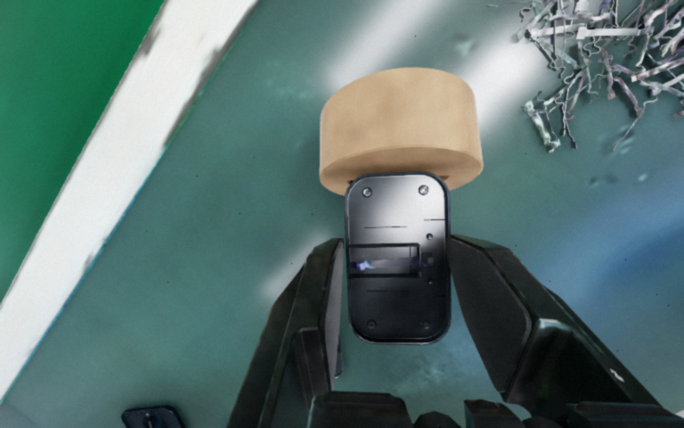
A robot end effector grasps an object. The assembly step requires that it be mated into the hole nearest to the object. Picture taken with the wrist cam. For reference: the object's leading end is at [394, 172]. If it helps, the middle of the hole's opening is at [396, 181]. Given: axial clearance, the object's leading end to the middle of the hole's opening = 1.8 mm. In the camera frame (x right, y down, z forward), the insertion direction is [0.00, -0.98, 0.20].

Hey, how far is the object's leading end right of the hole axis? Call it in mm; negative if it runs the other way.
-0.5
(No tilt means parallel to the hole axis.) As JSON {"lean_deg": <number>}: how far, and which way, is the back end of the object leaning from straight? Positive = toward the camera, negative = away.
{"lean_deg": -16}
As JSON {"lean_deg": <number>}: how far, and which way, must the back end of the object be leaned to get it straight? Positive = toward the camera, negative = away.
{"lean_deg": 16}
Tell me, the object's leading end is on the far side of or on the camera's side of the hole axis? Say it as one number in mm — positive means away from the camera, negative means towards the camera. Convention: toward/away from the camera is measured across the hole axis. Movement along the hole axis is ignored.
-16.2
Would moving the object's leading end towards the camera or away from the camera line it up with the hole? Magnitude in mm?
16.2 mm away
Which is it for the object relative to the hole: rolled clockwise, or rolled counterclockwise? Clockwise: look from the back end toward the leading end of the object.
clockwise
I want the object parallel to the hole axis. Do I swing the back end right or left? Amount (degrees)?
1 deg right
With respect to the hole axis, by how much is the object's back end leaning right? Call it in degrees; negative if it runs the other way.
-1
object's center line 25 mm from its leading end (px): [396, 235]
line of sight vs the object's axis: 86 deg
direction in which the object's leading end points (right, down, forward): [-0.04, -1.00, -0.08]
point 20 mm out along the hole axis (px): [398, 224]
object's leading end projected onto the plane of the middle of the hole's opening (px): [394, 168]
